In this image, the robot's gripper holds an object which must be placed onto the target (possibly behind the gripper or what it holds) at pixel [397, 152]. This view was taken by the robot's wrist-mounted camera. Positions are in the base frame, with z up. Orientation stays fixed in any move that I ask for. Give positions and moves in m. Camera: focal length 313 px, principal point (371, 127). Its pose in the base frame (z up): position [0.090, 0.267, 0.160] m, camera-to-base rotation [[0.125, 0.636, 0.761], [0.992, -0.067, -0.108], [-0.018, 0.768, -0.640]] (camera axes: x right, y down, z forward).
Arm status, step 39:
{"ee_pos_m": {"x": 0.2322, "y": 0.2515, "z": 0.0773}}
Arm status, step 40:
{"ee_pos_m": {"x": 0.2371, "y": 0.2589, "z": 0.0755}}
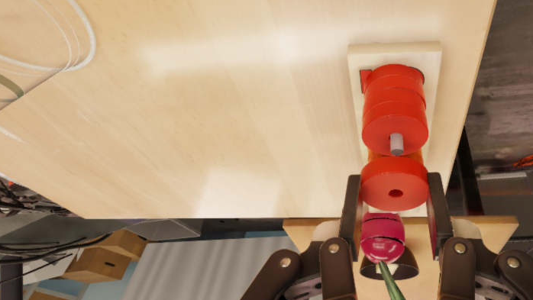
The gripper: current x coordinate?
0.2371 m
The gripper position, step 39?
{"x": 0.2322, "y": 0.2515, "z": 0.0773}
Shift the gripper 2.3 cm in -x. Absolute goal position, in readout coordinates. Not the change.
{"x": 0.2141, "y": 0.2589, "z": 0.0755}
